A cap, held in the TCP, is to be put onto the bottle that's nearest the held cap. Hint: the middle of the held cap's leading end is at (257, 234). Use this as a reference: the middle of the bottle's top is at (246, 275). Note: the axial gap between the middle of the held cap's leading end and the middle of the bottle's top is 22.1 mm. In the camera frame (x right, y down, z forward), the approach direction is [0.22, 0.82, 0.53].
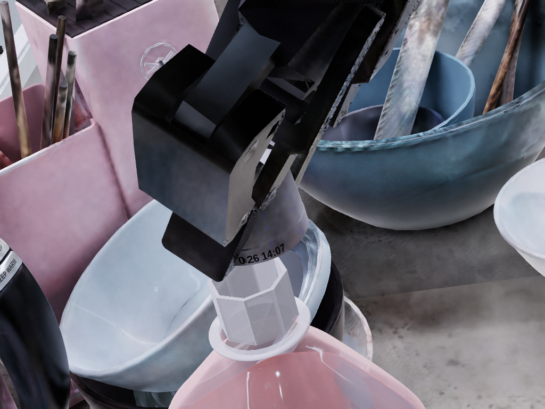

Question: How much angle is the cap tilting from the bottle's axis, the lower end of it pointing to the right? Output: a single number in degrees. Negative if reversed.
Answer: 2
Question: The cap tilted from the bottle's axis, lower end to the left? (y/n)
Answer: no
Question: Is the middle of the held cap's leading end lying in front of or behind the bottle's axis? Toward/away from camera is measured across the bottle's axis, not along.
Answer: in front
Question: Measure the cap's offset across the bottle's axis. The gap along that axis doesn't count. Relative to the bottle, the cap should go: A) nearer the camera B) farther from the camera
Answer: B
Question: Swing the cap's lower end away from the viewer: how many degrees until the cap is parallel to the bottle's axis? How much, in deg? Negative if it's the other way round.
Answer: 1
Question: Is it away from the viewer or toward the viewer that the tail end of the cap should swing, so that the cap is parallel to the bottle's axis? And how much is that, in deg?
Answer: toward, 1°
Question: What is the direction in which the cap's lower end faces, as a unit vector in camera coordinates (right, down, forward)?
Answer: [0.25, 0.82, 0.52]
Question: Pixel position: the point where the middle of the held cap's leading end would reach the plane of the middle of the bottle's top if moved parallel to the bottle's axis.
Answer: (273, 292)
